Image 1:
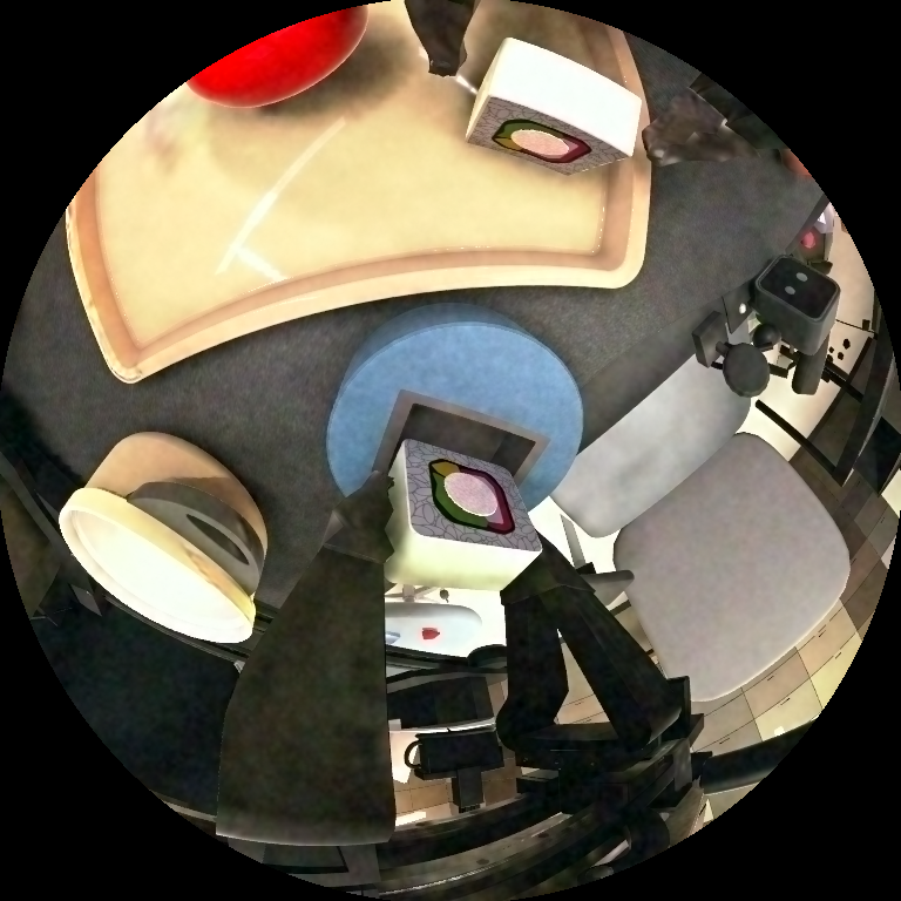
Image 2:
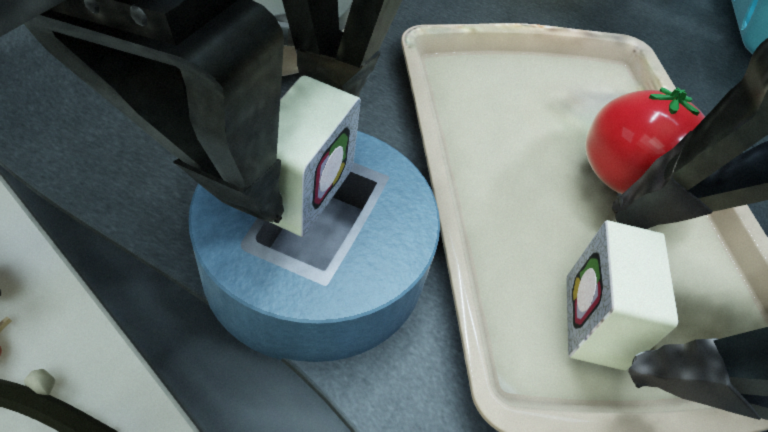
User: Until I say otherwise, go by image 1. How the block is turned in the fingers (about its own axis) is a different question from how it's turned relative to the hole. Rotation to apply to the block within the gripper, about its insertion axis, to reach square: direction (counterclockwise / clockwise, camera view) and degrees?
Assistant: clockwise, 5°
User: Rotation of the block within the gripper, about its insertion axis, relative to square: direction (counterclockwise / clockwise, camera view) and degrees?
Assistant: counterclockwise, 5°
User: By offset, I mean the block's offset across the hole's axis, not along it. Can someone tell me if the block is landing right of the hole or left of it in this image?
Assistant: It's landing left of it.
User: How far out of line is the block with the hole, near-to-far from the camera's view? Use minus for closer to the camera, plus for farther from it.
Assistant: +4.7 mm
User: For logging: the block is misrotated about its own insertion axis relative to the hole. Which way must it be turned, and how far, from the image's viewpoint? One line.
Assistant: counterclockwise 2 degrees
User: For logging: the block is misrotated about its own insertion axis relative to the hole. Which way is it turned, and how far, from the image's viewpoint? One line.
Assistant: clockwise 2 degrees
